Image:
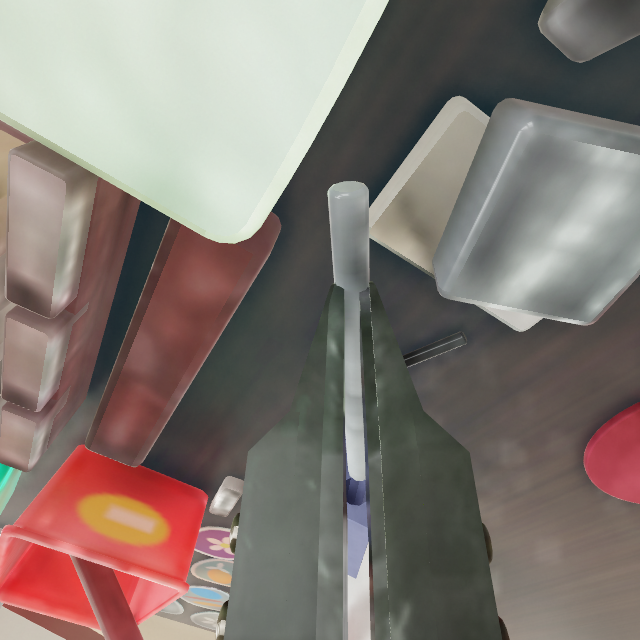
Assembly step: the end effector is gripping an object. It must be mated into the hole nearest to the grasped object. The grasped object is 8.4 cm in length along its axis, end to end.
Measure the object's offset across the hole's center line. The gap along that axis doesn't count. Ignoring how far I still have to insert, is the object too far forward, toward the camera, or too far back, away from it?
It's too far forward.
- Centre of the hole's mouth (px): [354, 491]
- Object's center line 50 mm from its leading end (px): [354, 346]
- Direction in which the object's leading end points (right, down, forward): [0.09, 0.78, 0.62]
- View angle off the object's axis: 30°
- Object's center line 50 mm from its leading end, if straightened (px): [388, 345]
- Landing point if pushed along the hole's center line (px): [354, 496]
